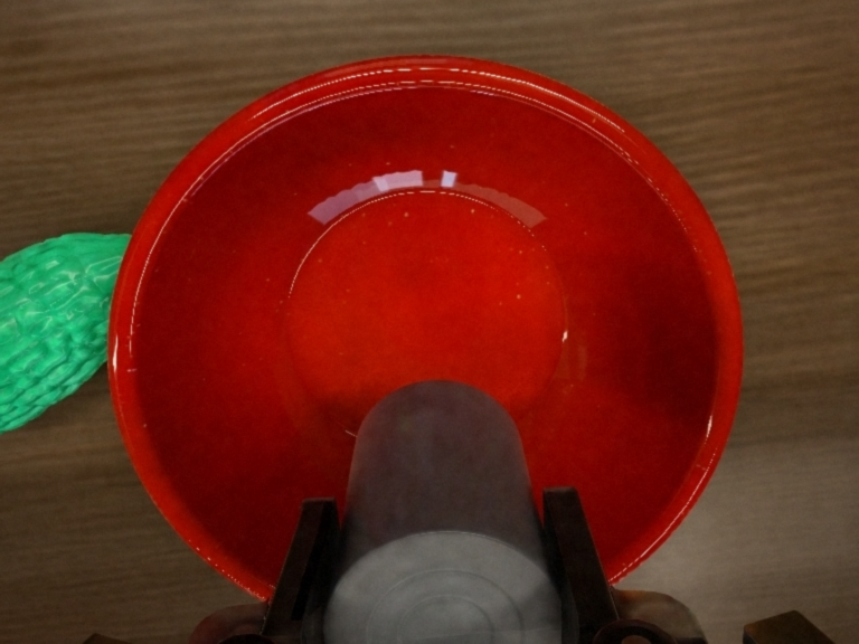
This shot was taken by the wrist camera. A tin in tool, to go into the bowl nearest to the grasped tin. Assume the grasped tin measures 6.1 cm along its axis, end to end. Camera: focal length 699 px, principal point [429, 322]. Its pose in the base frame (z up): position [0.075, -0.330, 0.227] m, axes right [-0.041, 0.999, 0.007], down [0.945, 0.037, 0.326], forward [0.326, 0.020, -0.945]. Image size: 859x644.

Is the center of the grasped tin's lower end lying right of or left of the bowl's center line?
right

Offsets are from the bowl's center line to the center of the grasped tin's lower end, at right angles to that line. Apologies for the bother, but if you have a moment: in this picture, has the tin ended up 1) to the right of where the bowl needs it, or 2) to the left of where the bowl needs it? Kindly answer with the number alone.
1

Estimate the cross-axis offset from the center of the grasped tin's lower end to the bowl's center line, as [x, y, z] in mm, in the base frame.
[-14.4, -3.7, 0.0]

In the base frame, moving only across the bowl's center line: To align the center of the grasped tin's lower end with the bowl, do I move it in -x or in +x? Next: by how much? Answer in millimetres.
14 mm -x

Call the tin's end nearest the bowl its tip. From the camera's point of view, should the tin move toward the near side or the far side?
Toward the near side.

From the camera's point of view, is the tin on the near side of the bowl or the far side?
The far side.

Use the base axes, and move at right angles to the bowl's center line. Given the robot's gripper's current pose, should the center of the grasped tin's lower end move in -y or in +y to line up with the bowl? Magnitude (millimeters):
4 mm -y

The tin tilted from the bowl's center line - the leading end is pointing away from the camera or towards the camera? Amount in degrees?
0.6 degrees towards

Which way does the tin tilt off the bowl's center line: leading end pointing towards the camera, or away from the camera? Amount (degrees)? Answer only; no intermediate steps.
0.6 degrees towards

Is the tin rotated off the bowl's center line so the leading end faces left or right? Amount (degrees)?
0.3 degrees right

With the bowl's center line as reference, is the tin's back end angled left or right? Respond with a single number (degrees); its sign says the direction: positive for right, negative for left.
-0.3

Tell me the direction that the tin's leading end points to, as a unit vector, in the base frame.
[-0.01, 0.00, -1.00]

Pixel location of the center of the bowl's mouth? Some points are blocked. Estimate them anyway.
[426, 394]

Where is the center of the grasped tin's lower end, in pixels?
[439, 455]

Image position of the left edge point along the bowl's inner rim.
[131, 402]

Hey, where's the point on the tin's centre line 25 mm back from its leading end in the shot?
[440, 514]

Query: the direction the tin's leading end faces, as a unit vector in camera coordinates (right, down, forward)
[0.00, -0.34, 0.94]

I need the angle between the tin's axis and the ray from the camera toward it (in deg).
30.4

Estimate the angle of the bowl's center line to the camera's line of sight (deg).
25.0

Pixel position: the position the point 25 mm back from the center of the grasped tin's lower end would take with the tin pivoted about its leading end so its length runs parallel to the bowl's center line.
[441, 513]

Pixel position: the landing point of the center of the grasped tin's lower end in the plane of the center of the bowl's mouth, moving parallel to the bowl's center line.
[438, 446]
